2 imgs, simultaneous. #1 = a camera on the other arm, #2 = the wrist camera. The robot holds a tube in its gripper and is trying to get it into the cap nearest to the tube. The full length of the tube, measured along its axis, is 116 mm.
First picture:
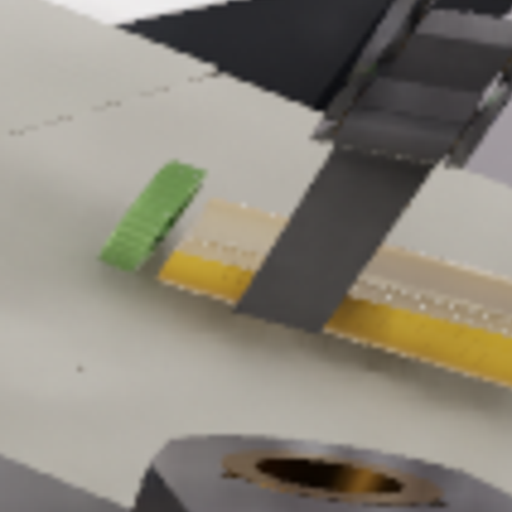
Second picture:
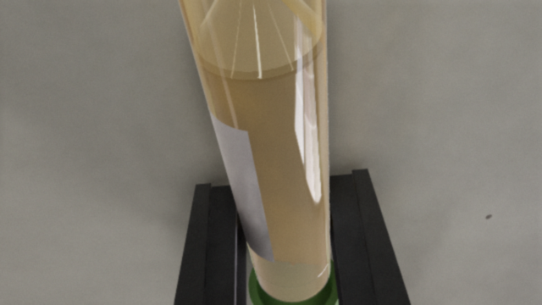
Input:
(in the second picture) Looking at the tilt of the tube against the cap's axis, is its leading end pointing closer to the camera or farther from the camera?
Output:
farther
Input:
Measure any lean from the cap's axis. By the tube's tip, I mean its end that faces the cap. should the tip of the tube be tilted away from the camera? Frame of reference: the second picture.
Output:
no
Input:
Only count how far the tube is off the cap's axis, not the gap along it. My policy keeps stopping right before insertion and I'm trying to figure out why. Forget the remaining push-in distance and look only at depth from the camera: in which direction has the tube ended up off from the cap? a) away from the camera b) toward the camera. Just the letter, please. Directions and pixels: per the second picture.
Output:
a
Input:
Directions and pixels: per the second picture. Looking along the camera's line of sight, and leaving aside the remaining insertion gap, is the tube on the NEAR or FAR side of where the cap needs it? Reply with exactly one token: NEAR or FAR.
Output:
FAR
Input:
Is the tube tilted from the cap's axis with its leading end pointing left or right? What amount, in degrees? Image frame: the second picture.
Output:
right, 1.3°
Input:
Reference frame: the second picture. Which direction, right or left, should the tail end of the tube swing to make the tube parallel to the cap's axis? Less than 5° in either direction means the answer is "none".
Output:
none
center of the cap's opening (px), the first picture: (170, 224)
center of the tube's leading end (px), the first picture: (183, 239)
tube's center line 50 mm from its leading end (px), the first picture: (365, 290)
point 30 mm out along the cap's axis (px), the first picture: (270, 260)
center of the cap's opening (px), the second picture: (294, 281)
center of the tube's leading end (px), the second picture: (292, 266)
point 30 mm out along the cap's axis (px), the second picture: (289, 234)
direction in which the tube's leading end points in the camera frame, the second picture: [0.11, 0.65, 0.75]
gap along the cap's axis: 5.9 mm
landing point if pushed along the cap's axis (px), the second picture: (293, 274)
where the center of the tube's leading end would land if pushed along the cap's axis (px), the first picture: (164, 232)
